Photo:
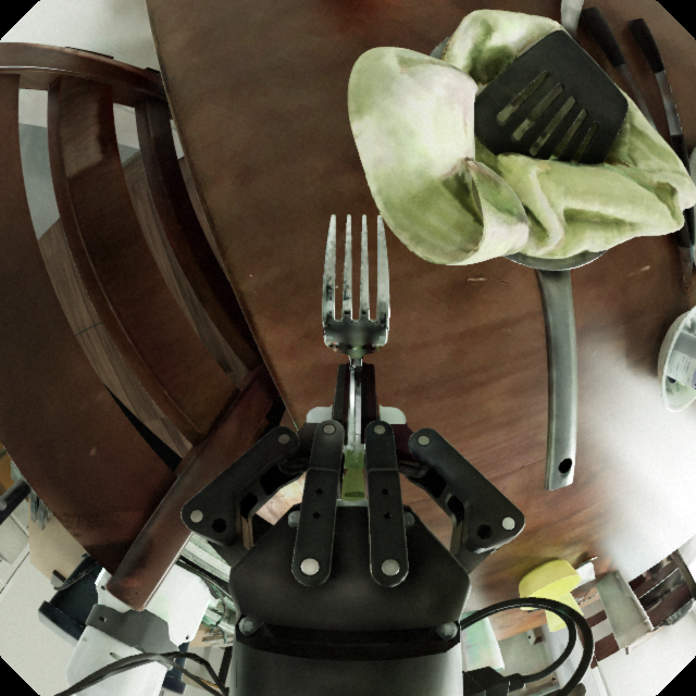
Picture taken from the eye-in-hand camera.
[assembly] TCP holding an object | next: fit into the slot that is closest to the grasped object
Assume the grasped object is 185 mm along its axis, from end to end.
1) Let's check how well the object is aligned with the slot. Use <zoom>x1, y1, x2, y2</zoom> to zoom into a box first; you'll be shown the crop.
<zoom>300, 400, 440, 540</zoom>
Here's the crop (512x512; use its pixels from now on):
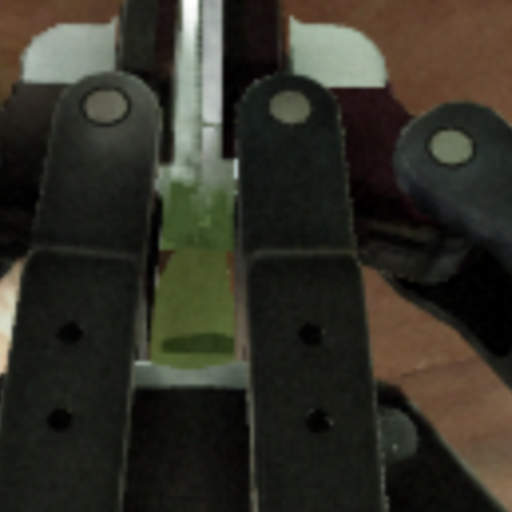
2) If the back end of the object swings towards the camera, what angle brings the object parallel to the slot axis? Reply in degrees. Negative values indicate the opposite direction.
-21.9
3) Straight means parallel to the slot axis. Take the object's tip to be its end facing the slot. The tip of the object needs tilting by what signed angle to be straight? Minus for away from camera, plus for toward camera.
+21.9°
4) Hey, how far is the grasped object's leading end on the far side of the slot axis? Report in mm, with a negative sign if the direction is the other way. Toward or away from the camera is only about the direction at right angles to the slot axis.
+1.9
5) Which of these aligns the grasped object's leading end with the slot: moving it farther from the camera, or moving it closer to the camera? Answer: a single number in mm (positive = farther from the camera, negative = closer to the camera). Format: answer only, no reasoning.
-1.9
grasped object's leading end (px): (196, 247)
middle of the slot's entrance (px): (210, 343)
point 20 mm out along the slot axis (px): (213, 280)
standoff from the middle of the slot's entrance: 27.8 mm
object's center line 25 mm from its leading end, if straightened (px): (199, 154)
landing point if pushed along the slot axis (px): (193, 336)
